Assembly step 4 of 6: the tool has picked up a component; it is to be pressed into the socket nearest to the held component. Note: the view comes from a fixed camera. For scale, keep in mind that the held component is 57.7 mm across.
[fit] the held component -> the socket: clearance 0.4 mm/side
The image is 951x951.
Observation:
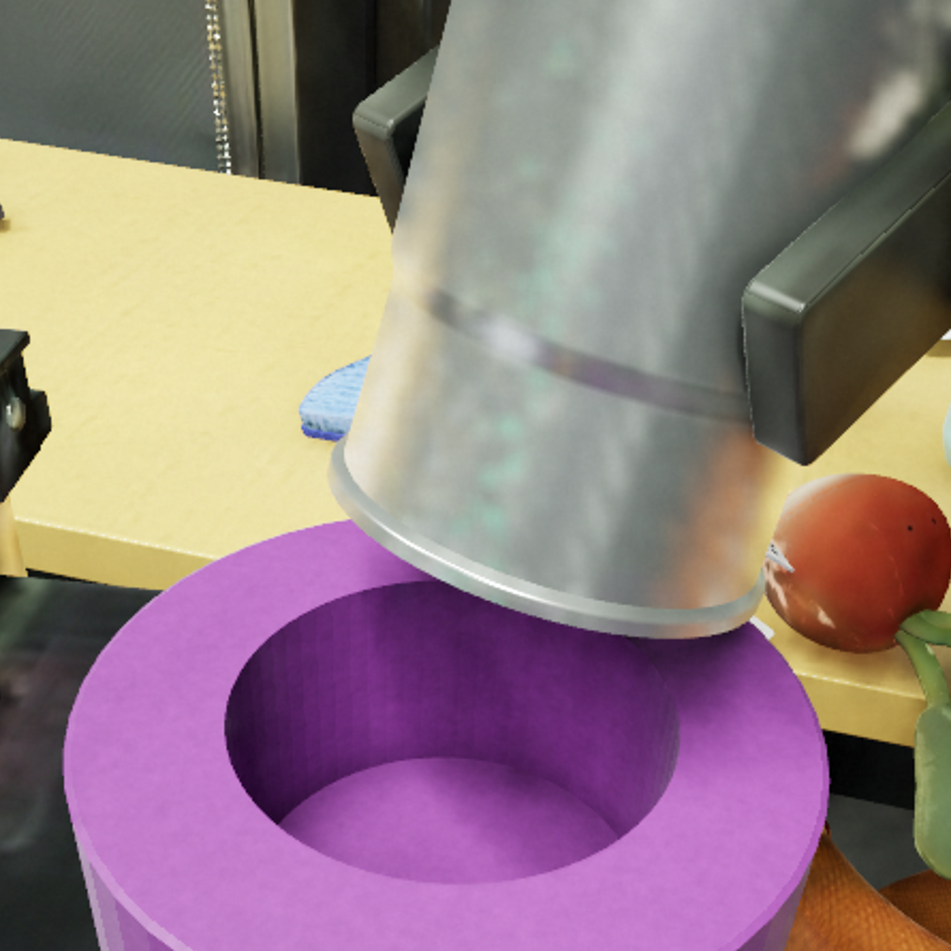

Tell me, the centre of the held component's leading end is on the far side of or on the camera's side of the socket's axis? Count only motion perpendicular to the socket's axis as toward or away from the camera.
Far side
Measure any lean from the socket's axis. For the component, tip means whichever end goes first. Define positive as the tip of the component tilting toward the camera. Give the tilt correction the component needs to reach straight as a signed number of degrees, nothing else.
-12
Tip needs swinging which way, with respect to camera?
Away from the camera.
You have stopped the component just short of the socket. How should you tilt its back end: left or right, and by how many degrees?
Left, 12°
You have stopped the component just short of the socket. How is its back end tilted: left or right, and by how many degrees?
Right, 12°
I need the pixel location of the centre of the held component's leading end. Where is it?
x=548, y=523
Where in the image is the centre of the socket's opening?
x=455, y=711
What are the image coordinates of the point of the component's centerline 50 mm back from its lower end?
x=679, y=119
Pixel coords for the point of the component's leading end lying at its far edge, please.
x=540, y=450
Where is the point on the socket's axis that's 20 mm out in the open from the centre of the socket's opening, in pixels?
x=461, y=586
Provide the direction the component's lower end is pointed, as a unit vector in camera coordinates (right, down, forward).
[-0.28, 0.84, 0.46]
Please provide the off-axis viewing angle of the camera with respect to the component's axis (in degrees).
70°
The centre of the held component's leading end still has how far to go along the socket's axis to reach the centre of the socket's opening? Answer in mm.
20.3 mm
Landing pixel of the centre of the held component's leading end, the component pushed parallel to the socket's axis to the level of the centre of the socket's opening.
x=536, y=646
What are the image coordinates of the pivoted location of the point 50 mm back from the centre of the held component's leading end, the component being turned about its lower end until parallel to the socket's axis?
x=588, y=118
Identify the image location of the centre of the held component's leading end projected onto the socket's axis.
x=461, y=585
